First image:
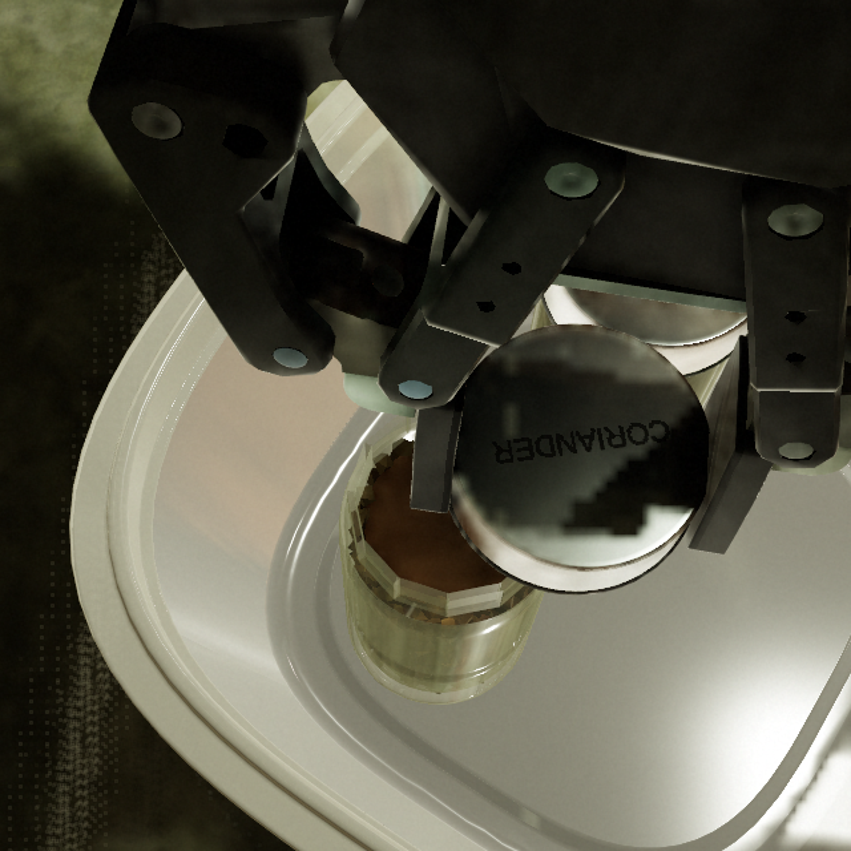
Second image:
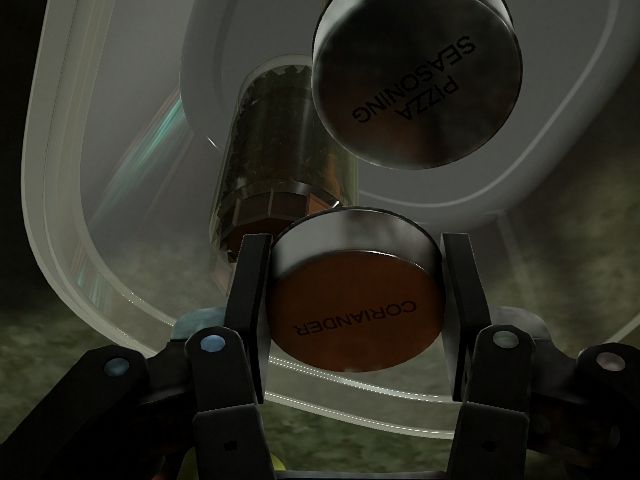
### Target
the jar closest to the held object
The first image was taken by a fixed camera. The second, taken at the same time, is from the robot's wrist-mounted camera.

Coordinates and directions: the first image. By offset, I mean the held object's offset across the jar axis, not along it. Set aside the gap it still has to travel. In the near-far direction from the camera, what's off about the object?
It's too far from the camera.
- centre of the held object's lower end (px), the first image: (569, 470)
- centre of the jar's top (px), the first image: (453, 496)
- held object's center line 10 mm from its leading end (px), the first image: (577, 450)
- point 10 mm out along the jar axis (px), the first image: (456, 477)
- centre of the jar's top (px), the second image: (279, 269)
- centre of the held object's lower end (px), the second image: (353, 273)
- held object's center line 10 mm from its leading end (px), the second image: (353, 303)
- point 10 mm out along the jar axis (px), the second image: (276, 297)
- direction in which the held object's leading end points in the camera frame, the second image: [0.02, -0.67, 0.74]
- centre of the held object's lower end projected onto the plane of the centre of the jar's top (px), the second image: (353, 254)
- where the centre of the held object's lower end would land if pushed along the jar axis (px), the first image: (565, 484)
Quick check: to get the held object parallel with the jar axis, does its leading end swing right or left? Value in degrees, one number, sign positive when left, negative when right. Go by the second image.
-1
